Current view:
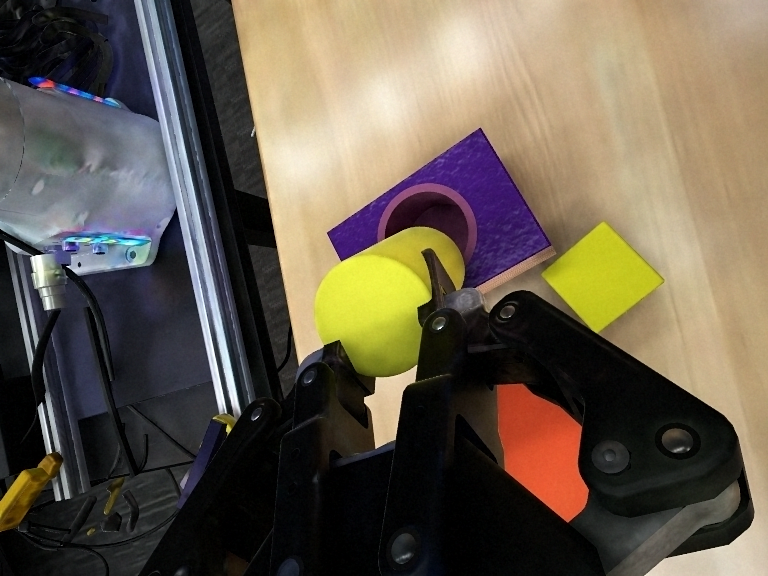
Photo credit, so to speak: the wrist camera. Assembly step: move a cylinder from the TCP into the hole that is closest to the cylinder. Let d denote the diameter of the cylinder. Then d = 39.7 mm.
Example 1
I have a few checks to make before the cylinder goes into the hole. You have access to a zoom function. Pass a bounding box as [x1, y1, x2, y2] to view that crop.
[210, 160, 510, 460]
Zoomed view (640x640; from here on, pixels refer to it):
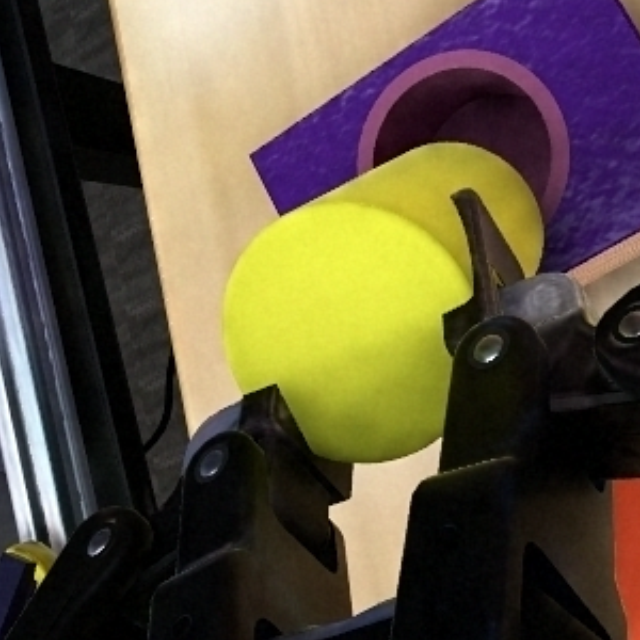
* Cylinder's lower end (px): (450, 234)
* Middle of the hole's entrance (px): (459, 160)
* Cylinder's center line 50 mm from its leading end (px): (392, 292)
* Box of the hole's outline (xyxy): [372, 67, 551, 252]
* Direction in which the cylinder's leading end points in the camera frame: [0.27, -0.23, 0.93]
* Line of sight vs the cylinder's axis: 16.1°
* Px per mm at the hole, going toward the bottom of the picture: 4.6
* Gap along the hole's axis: 6.2 mm
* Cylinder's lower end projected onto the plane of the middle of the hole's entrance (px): (459, 235)
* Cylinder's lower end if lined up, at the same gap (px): (450, 157)

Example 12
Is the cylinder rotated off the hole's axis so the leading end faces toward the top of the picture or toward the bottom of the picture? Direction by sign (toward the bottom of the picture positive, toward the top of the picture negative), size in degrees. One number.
-11.7

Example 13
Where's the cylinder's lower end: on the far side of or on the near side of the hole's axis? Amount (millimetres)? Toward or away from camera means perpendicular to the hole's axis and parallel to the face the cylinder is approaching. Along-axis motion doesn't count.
Near side, 4.3 mm

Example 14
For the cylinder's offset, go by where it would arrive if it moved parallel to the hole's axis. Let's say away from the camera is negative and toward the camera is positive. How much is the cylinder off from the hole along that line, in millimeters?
+4.3 mm

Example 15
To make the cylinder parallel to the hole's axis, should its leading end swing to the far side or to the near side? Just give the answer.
Near side

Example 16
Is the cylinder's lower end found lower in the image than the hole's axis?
Yes
